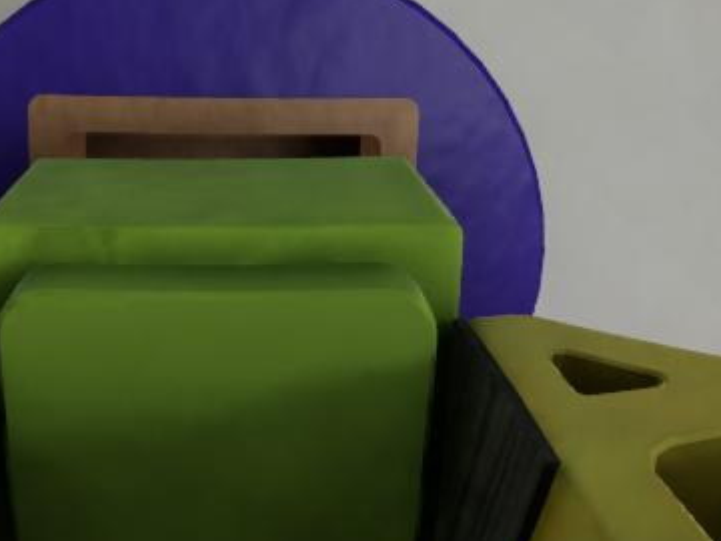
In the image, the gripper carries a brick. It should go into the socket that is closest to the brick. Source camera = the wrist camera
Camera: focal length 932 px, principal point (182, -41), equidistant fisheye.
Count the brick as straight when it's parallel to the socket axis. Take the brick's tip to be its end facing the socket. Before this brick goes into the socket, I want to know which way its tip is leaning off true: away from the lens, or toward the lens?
Away from the lens
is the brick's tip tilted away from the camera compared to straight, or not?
yes
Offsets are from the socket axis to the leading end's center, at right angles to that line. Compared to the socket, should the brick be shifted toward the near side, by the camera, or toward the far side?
Toward the far side, 4.0 mm.
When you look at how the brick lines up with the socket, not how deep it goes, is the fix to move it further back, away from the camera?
Yes
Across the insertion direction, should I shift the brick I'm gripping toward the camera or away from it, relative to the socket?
I should shift it away from the camera.
